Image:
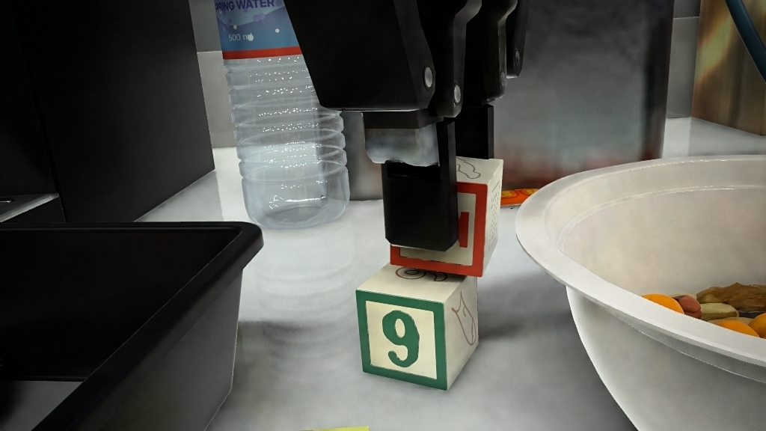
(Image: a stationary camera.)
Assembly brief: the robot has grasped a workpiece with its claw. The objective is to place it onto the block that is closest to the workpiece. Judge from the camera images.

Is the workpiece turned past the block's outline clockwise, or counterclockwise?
counterclockwise
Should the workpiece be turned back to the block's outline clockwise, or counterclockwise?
clockwise
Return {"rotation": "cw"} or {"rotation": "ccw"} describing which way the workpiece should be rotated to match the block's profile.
{"rotation": "cw"}
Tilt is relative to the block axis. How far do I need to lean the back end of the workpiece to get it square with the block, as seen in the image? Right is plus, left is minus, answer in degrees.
-4°
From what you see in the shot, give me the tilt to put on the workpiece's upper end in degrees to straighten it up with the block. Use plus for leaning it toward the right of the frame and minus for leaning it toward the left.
-4°
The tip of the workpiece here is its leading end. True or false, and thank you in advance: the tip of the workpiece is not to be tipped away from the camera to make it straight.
True
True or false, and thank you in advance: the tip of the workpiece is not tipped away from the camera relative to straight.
False
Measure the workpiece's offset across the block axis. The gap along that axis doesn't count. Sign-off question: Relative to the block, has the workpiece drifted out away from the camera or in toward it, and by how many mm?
Out away from the camera, 8.7 mm
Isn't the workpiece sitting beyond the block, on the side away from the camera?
Yes
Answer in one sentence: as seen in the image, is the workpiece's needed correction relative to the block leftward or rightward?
Its needed correction is leftward.
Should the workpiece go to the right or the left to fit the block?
It should go to the left.
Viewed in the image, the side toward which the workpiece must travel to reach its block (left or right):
Left
